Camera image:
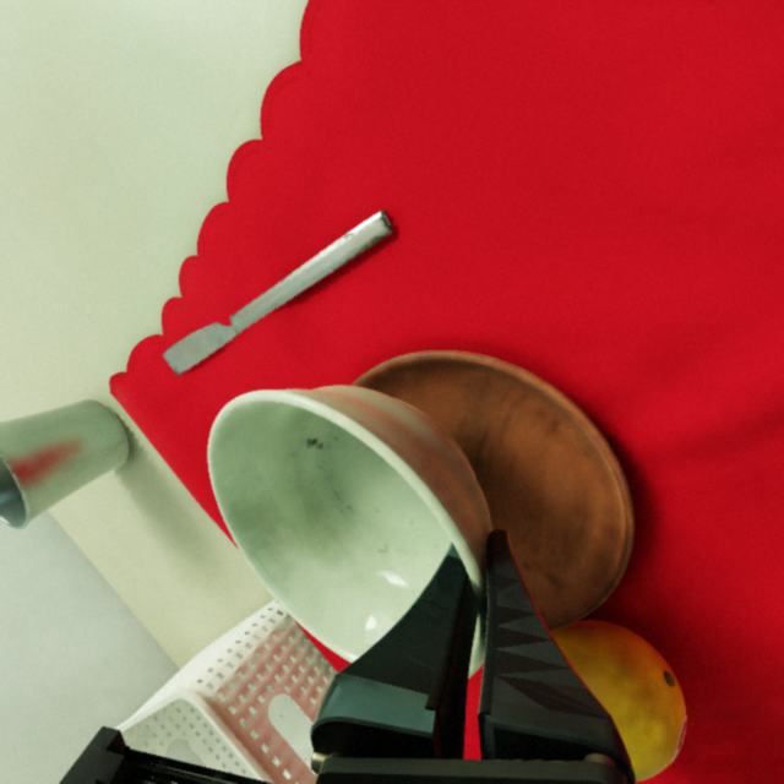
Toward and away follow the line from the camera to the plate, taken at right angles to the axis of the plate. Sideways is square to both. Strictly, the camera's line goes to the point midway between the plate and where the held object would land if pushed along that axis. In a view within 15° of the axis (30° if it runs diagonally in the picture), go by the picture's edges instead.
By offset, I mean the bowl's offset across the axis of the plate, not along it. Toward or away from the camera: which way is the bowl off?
Toward the camera
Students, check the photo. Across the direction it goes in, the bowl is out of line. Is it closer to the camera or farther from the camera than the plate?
Closer
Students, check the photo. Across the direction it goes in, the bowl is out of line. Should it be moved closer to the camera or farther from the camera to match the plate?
Farther
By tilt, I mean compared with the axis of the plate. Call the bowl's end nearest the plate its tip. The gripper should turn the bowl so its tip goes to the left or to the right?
So the tip goes to the left.
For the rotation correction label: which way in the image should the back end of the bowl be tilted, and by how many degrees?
Right, 4°
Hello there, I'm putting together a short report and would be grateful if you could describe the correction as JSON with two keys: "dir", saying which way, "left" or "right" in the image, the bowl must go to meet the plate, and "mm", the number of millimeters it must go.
{"dir": "right", "mm": 29}
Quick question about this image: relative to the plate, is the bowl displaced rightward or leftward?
It's displaced leftward.
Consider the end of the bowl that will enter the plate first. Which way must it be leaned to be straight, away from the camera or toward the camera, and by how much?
Away from the camera, 9°
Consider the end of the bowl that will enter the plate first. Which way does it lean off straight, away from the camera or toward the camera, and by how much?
Toward the camera, 9°
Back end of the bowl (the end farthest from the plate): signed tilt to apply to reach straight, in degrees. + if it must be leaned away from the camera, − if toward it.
-9°
